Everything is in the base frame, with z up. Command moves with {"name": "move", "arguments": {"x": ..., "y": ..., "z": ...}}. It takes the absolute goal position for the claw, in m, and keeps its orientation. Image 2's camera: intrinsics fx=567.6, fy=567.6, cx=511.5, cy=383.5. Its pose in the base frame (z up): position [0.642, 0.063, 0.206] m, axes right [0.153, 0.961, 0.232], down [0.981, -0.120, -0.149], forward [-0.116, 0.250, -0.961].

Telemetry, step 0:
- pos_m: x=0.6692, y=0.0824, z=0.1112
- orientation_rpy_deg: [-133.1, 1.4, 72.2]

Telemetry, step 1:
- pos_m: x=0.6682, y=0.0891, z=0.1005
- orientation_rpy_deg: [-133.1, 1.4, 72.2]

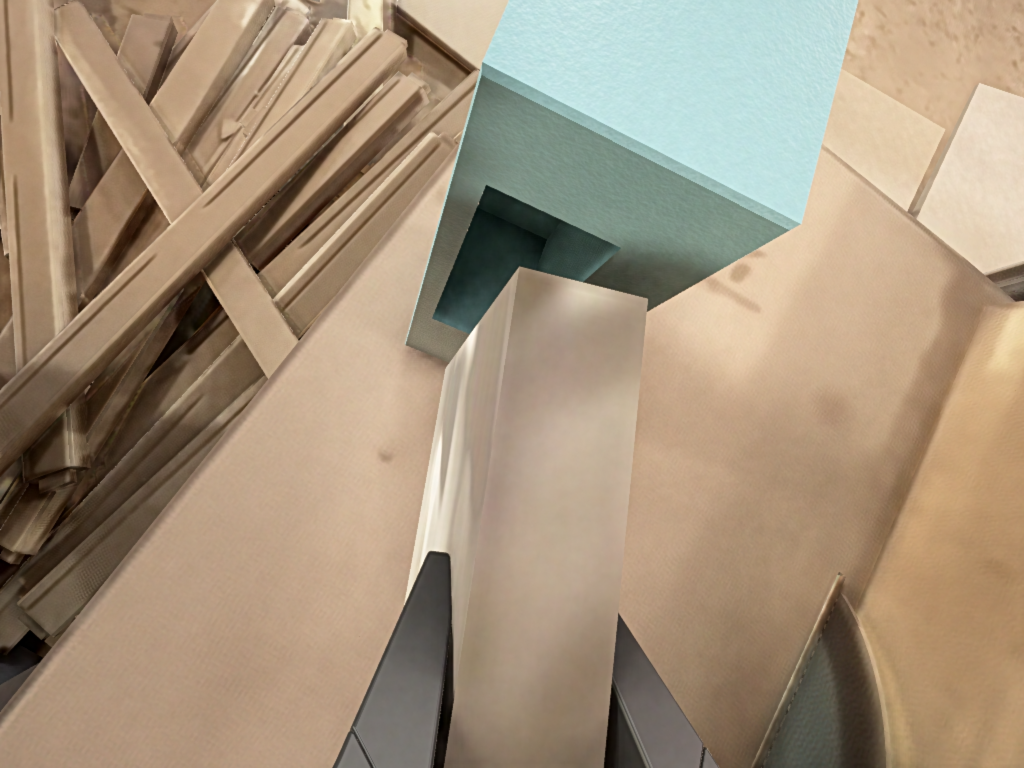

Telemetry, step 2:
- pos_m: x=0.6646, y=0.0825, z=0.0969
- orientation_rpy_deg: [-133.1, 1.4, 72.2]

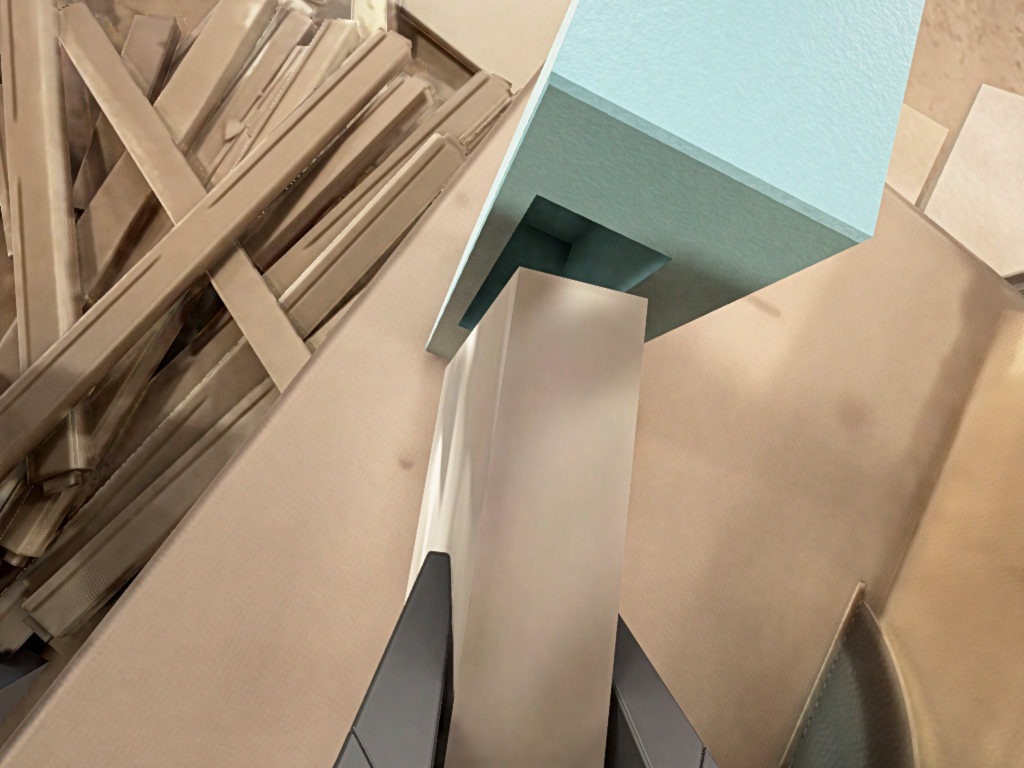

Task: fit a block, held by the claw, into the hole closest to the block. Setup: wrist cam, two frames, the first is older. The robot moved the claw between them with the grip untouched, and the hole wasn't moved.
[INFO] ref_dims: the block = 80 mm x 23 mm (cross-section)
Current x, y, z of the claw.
x=0.6646, y=0.0825, z=0.0969

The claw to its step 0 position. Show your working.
Now at x=0.6646, y=0.0825, z=0.0969
Move by x=0.0046, y=-0.0001, z=0.0143
x: 0.6646 + 0.0046 = 0.6692
y: 0.0825 - 0.0001 = 0.0824
z: 0.0969 + 0.0143 = 0.1112
Final answer: {"name": "move", "arguments": {"x": 0.6692, "y": 0.0824, "z": 0.1112}}
